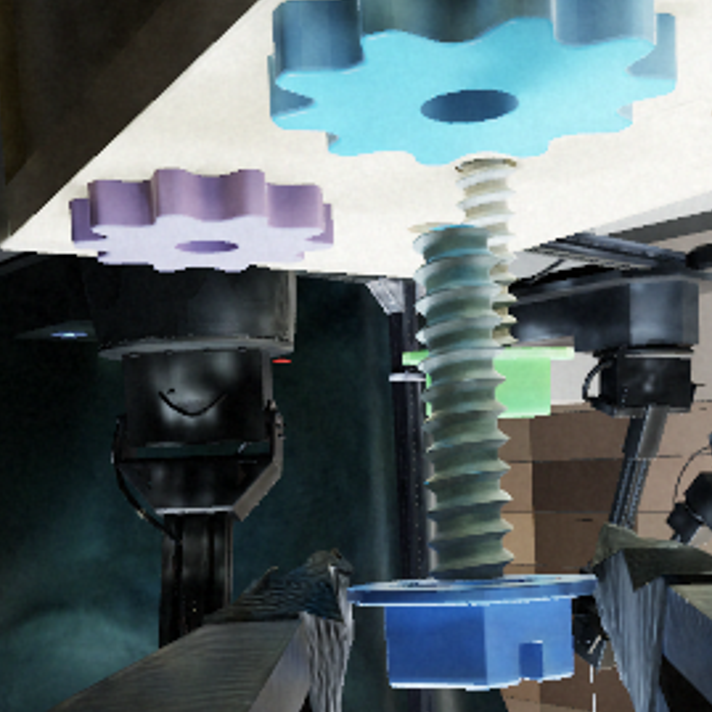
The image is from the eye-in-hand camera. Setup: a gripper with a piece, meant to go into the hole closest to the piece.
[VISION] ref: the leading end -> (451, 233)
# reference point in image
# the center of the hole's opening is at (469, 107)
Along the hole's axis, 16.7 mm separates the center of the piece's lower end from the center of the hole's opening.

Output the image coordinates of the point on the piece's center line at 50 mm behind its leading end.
(469, 605)

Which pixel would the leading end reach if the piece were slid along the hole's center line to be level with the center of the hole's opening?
(445, 104)

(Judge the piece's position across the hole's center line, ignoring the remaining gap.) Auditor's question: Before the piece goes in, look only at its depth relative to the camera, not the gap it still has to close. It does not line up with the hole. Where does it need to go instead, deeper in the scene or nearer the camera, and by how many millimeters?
Deeper in the scene, 2 mm

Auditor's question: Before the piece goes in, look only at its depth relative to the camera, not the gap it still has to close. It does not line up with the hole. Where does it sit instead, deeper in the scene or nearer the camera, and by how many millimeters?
Nearer the camera, 2 mm

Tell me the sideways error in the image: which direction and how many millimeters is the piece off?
Left, 3 mm

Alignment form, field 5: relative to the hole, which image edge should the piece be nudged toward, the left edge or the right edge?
Right edge

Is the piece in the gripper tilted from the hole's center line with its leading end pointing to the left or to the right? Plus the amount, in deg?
0°

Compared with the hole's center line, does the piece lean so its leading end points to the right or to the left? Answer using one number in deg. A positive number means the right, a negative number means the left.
0
